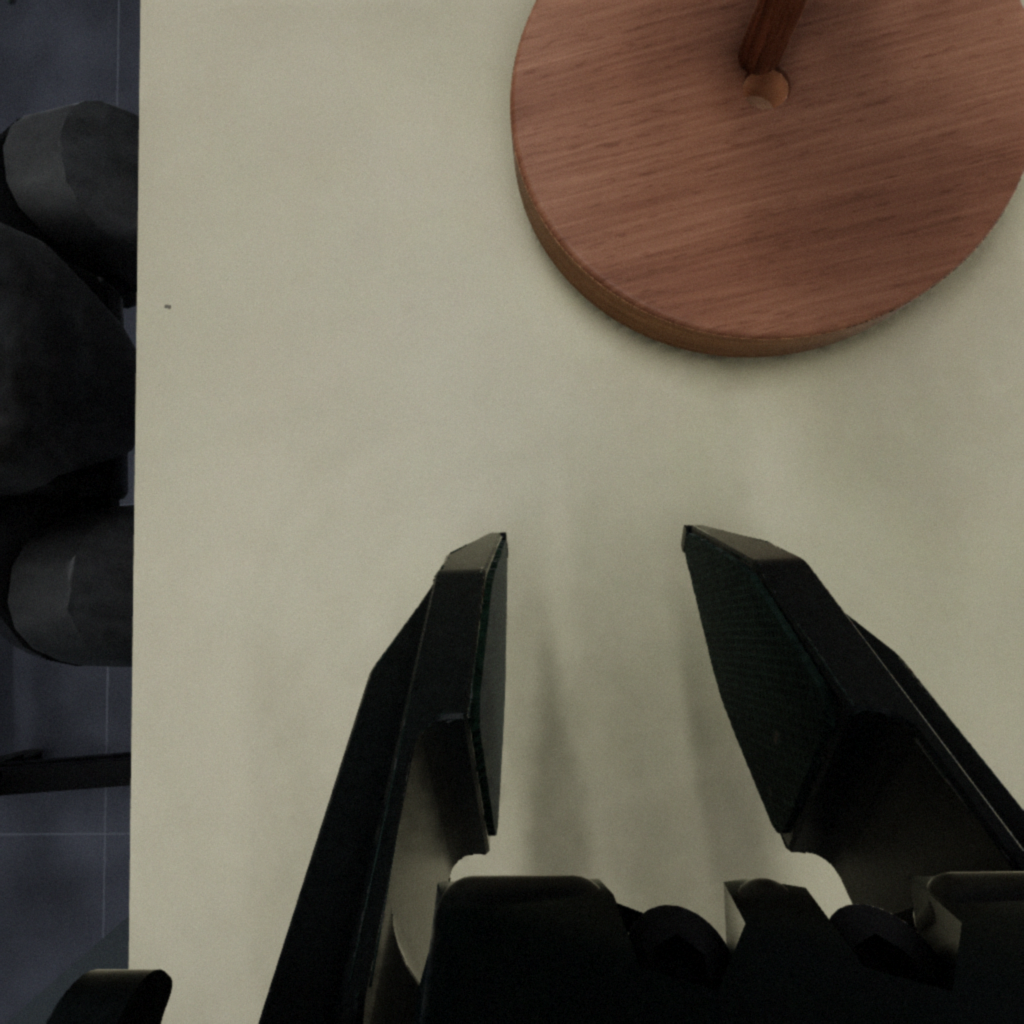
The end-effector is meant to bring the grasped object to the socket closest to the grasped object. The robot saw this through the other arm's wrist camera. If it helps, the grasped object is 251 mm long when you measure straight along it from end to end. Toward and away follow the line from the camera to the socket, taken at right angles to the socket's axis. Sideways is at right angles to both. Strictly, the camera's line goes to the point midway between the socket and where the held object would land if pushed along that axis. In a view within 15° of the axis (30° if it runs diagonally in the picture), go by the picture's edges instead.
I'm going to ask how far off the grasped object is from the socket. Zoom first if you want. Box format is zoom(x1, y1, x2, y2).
zoom(680, 0, 820, 140)
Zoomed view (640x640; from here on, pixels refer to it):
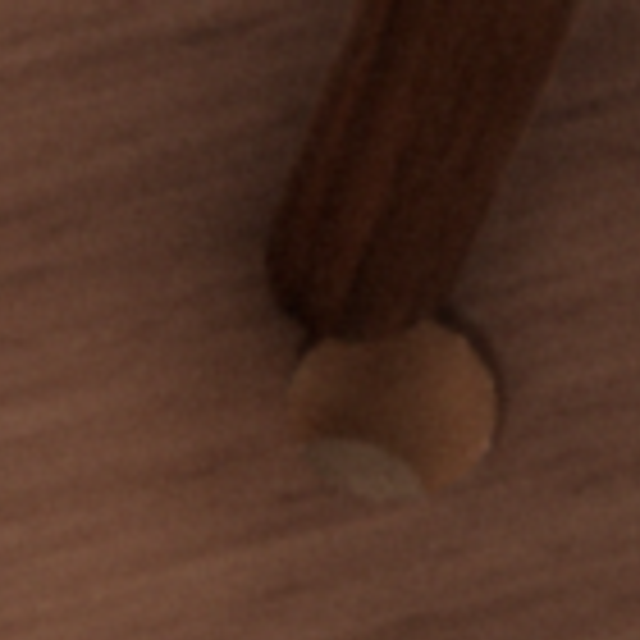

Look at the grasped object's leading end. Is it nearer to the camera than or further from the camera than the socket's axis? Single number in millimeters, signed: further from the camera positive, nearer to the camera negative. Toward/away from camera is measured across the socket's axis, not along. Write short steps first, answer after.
Leading end at (360, 262), socket at (396, 396)
Gap along the axis ≈ 0.3 mm
Pushed straight in, it lands at (358, 266)
Its miss has a component of 110.5 px further from the camera
Scale that way ≈ 15.58 px/mm
Offset = 110.5 / 15.58 = 7.1 mm
Answer: 7.1
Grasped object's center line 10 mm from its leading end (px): (428, 97)
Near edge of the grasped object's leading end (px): (322, 346)
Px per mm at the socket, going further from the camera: 15.6
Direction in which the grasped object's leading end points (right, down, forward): [0.07, 0.10, 0.99]
